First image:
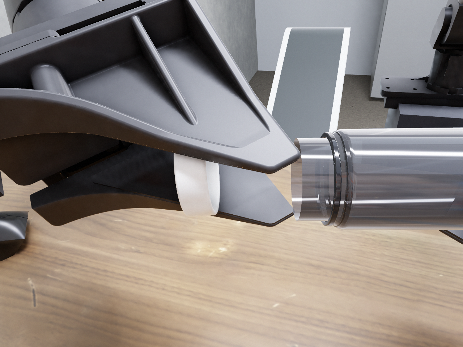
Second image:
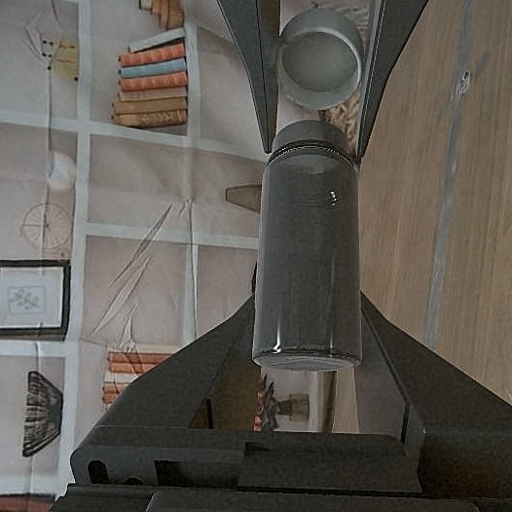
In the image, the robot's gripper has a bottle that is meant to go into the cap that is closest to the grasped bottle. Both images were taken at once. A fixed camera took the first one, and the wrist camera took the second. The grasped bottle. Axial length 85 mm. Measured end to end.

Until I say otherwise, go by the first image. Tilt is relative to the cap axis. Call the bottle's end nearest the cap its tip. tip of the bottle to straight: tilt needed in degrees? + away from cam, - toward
+2°
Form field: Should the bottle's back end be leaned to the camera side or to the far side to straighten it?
The back end should be leaned 2° to the camera side.
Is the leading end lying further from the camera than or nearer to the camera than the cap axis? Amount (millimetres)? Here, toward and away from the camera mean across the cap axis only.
4.8 mm nearer
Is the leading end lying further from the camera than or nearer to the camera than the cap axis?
Nearer
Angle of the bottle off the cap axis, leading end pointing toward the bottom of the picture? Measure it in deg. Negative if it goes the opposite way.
-4
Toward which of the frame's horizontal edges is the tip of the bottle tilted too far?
Toward the top edge
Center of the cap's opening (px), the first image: (213, 169)
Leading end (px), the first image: (295, 179)
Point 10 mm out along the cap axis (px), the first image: (238, 167)
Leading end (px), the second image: (310, 149)
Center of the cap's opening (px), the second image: (318, 73)
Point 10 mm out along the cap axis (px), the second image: (316, 92)
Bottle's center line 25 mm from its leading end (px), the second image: (309, 204)
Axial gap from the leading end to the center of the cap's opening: 31.0 mm
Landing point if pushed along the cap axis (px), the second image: (316, 91)
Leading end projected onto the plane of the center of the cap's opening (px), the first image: (212, 185)
